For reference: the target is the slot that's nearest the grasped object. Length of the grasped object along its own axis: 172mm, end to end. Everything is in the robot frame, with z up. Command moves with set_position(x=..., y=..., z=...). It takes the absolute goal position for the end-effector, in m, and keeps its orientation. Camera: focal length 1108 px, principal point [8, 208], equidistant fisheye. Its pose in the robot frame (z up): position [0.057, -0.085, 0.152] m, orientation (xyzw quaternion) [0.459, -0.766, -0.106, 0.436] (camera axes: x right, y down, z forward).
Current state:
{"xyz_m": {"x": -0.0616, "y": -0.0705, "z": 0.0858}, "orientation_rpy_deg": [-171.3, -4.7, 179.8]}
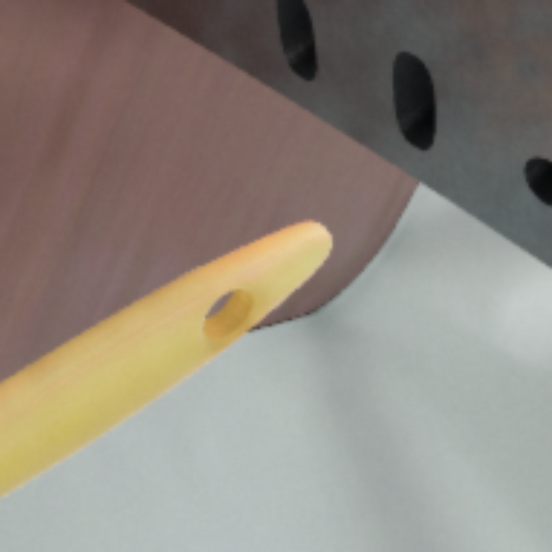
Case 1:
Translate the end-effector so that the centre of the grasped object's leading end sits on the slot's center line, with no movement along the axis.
set_position(x=-0.0582, y=-0.0705, z=0.0806)

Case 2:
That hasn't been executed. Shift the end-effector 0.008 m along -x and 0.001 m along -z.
set_position(x=-0.0696, y=-0.0705, z=0.0848)
